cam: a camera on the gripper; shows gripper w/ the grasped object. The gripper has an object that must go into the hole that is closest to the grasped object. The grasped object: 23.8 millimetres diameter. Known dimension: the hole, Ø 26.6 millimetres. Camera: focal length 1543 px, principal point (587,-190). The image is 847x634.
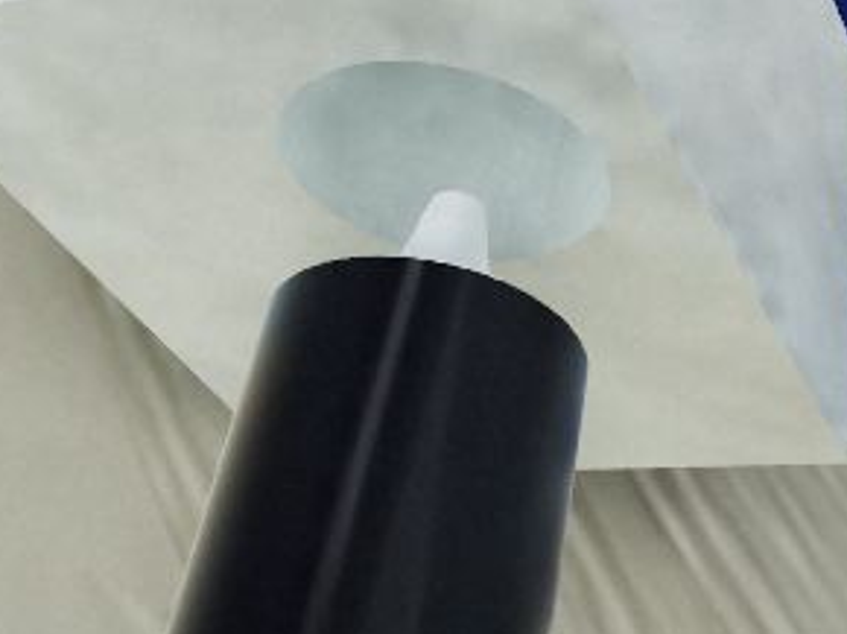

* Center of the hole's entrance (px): (442,168)
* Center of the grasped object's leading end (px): (458,207)
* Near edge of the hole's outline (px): (466,69)
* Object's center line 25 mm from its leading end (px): (386,527)
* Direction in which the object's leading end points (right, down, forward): [0.13, -0.66, 0.74]
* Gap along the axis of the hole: 1.7 mm
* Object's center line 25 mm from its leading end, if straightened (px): (379,529)
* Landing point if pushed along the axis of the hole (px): (462,189)
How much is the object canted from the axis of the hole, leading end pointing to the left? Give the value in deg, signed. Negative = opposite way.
1
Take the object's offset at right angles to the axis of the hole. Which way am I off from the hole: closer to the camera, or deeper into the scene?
Deeper into the scene.
